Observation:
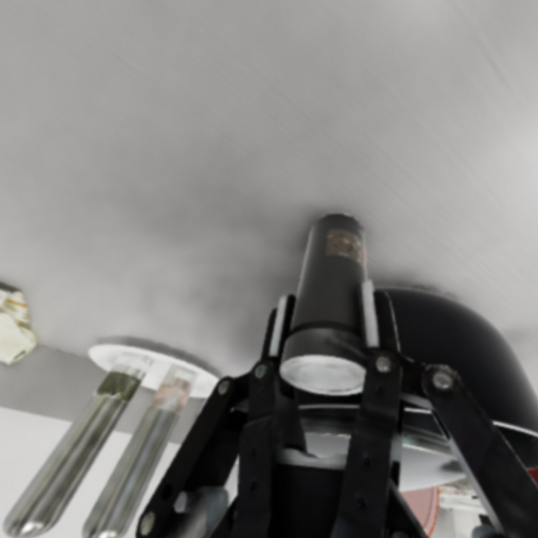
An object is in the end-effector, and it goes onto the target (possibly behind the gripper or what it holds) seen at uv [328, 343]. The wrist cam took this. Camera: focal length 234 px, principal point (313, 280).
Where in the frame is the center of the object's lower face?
(327, 351)

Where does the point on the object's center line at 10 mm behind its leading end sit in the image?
(325, 372)

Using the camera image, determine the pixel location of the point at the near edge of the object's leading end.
(329, 328)

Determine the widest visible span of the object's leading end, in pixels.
87 px

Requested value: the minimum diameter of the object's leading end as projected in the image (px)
40 px

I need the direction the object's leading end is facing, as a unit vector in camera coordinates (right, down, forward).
[0.12, -0.73, 0.68]

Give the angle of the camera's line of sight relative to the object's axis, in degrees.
64°

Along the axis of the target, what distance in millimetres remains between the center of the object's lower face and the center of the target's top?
5 mm

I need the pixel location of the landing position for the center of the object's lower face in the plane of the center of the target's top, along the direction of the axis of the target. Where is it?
(328, 341)

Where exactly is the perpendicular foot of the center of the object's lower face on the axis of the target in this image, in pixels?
(327, 353)

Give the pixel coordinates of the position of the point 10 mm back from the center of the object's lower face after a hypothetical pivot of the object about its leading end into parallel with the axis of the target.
(325, 372)

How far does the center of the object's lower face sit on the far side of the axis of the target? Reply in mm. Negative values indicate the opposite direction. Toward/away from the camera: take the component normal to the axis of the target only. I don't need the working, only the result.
-2
